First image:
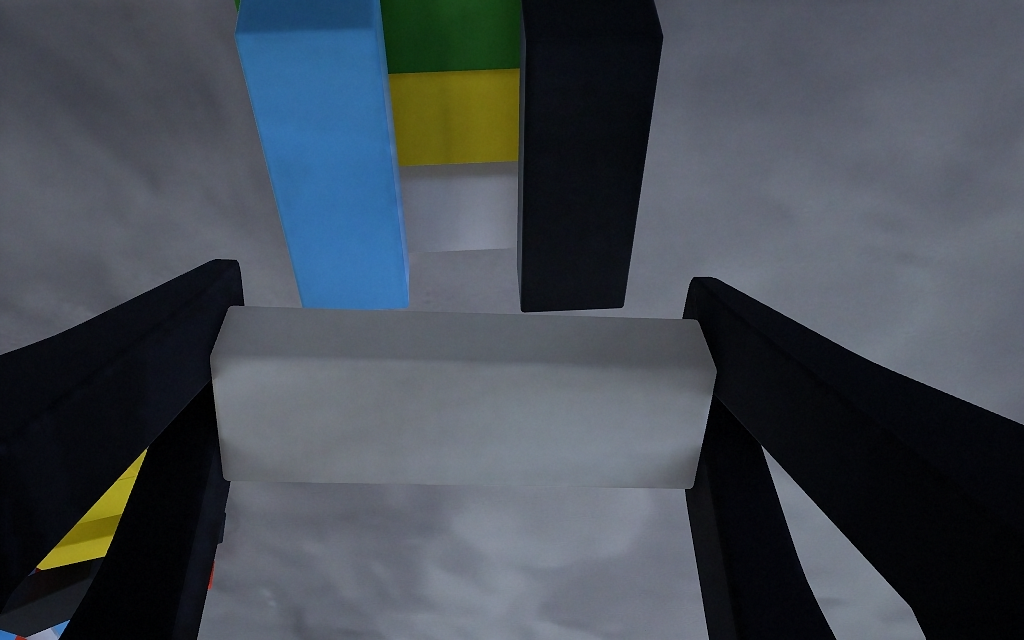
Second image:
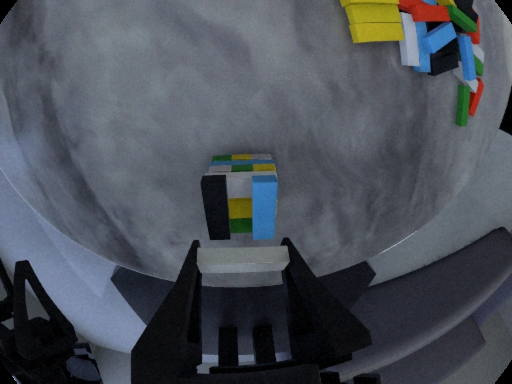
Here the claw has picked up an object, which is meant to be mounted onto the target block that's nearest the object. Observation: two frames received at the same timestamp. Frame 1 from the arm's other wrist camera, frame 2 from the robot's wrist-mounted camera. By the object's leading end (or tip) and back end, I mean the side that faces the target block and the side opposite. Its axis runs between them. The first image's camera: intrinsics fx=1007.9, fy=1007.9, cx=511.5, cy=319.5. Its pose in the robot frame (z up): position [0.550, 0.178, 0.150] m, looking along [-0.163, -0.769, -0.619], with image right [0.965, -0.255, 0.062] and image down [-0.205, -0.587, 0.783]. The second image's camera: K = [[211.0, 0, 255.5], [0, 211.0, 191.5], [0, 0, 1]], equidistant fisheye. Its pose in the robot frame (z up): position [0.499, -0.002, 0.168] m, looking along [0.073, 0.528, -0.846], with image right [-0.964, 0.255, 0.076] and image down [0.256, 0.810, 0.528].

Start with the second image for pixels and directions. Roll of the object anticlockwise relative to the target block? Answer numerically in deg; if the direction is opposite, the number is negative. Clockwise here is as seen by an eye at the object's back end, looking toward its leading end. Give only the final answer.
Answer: -4
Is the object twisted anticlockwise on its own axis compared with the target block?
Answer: No
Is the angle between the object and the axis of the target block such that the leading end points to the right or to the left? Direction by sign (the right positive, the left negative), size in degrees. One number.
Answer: -1
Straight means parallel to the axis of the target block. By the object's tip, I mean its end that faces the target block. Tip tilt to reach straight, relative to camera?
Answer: 20° away from the camera.
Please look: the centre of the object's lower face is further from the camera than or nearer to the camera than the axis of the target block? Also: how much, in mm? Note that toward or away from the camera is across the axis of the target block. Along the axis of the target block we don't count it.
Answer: 0 mm
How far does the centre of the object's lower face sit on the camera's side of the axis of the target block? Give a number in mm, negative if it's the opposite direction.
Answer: 0
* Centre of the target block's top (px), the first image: (456, 121)
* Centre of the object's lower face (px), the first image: (464, 372)
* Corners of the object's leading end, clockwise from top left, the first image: (227, 303), (699, 317), (677, 433), (239, 424)
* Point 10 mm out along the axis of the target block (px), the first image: (458, 171)
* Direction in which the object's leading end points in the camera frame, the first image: [-0.05, -0.53, 0.85]
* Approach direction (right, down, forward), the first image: [-0.06, -0.78, 0.62]
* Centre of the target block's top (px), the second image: (240, 210)
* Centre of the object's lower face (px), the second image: (242, 252)
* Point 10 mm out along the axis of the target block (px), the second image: (240, 218)
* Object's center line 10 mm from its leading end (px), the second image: (243, 268)
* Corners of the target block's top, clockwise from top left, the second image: (228, 201), (252, 200), (252, 218), (229, 219)
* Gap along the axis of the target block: 42 mm
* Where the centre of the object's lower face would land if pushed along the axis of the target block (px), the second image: (240, 209)
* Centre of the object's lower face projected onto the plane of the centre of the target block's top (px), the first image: (454, 123)
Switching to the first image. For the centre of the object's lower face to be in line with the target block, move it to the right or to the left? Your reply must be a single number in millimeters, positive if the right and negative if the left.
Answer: 0
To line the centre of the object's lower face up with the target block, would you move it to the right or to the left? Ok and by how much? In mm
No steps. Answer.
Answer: 0 mm
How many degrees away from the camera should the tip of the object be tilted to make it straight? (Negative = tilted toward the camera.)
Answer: -20°
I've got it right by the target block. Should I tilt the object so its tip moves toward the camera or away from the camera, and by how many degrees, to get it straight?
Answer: Tip toward the camera, 20°
